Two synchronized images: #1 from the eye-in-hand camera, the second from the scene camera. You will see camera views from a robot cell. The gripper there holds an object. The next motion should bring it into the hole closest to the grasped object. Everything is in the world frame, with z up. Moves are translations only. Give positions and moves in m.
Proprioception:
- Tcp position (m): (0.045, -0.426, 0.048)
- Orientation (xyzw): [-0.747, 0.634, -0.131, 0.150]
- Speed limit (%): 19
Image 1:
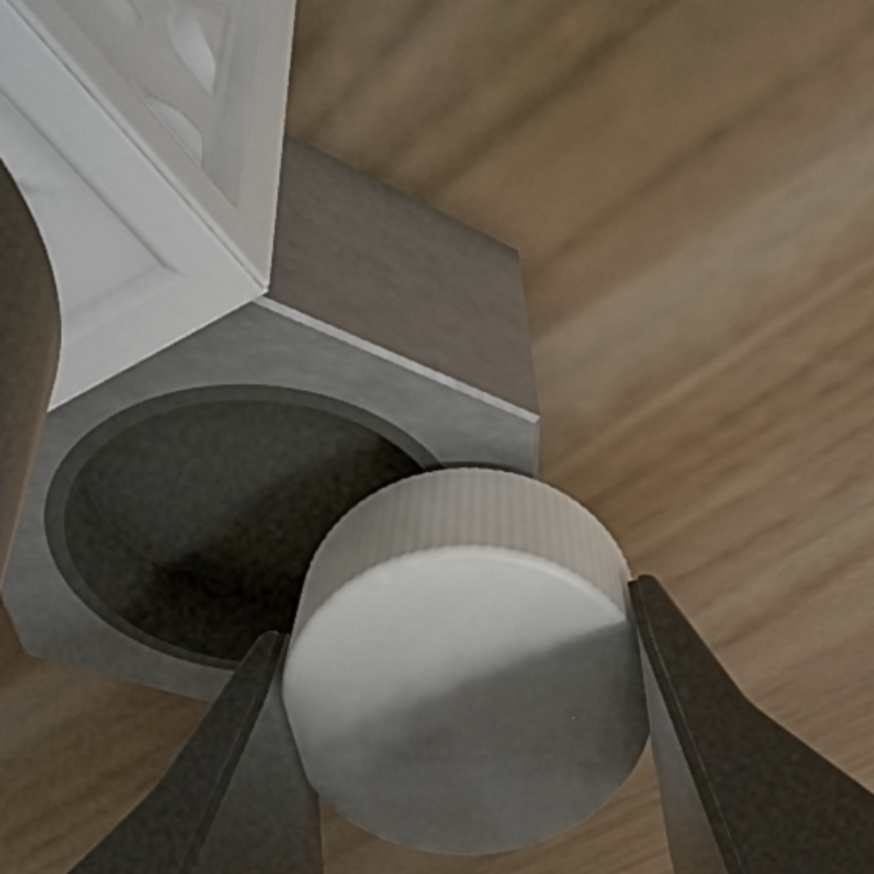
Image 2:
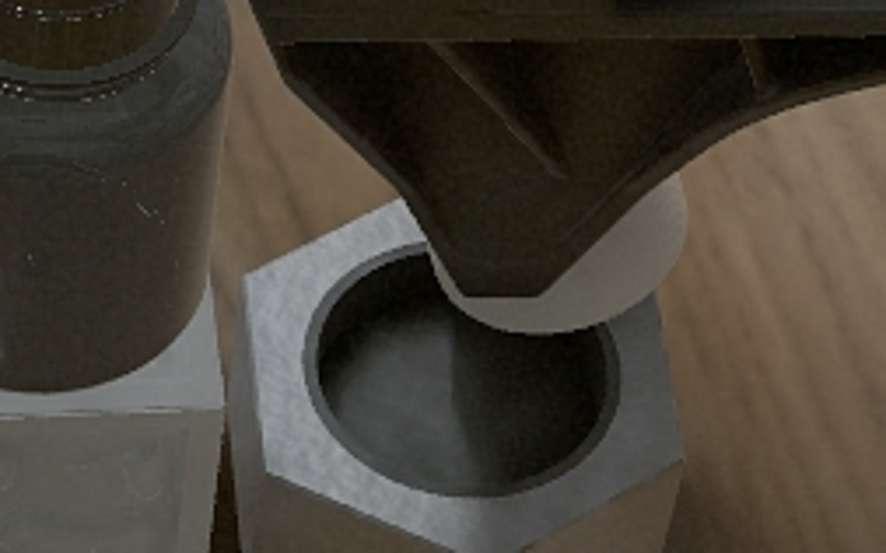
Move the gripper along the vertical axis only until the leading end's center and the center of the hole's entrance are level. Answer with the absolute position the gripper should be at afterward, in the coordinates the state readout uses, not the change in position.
(0.045, -0.426, 0.040)
